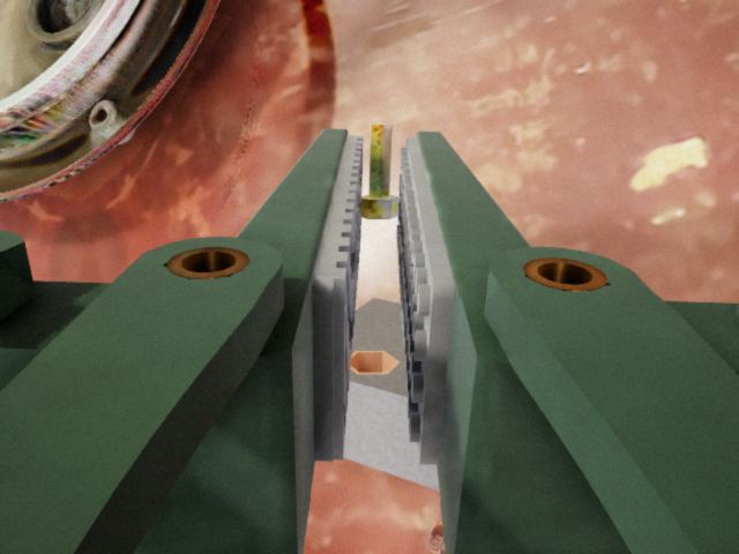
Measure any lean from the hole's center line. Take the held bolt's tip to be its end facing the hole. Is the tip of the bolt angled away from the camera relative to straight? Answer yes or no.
no

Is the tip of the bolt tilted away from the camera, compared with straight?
No

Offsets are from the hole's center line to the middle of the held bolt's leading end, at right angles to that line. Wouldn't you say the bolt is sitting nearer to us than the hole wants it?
No

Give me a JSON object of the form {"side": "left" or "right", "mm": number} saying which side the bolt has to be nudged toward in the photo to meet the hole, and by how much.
{"side": "left", "mm": 1.9}

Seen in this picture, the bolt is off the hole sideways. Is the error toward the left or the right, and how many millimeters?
Toward the right, 1.9 mm

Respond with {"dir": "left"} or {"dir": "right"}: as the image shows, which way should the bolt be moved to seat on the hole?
{"dir": "left"}
